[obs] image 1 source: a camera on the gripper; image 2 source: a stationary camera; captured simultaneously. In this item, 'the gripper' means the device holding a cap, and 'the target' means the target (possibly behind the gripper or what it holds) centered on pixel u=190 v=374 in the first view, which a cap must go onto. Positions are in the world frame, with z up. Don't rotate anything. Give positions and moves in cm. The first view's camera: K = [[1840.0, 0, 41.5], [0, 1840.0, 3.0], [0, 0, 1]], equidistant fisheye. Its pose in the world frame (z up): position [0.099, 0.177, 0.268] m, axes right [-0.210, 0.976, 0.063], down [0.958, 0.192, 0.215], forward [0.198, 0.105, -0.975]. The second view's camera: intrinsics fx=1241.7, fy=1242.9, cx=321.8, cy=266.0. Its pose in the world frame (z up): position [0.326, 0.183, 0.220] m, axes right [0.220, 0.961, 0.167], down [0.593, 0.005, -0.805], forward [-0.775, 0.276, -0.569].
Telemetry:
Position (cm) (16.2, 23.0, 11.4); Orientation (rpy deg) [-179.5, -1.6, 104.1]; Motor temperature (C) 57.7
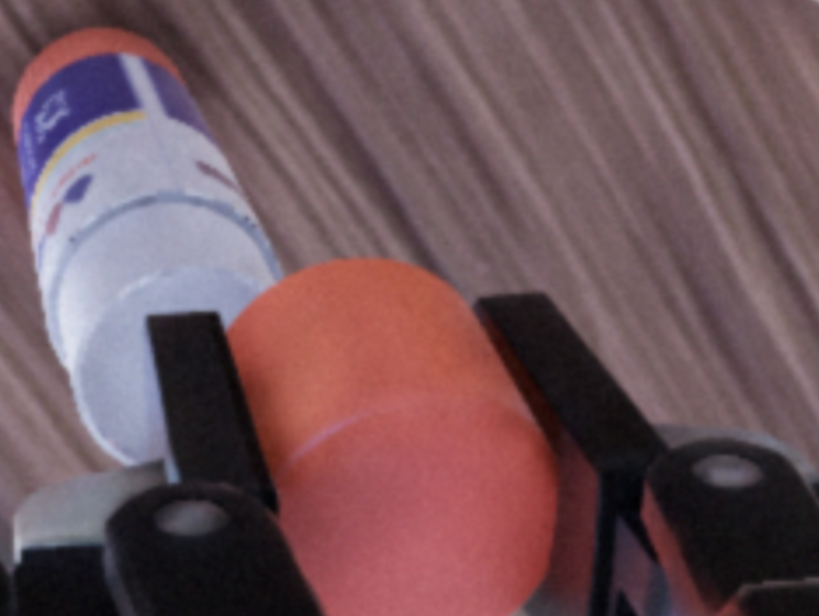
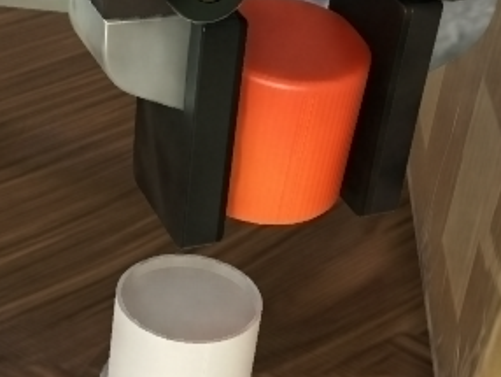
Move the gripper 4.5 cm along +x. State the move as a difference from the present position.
(4.5, 0.0, 0.0)
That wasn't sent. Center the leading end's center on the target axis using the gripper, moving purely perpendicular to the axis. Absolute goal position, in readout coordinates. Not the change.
(17.1, 22.0, 11.4)
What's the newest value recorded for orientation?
[-179.5, -1.6, 104.1]
